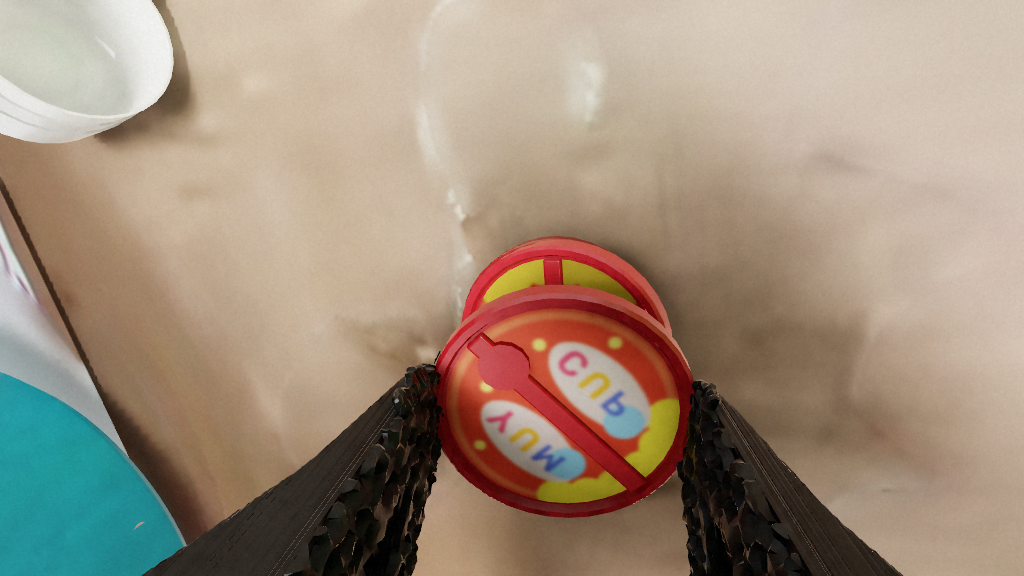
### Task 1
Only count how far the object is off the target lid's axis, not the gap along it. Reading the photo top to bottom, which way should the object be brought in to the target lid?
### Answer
Toward the top
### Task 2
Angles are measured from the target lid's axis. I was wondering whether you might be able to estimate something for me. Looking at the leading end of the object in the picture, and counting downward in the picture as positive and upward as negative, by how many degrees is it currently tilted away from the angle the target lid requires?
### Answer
-4.4°
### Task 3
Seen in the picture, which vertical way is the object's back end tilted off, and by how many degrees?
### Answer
Down, 4.4°
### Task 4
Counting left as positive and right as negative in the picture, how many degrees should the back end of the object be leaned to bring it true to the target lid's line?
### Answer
14.4°
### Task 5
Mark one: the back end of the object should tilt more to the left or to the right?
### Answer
left
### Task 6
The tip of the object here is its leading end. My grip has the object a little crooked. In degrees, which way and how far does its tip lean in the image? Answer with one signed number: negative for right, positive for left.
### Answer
14.4°
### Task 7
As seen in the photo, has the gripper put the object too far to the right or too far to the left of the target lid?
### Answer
It has put it too far to the right.
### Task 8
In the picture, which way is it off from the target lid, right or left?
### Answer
right
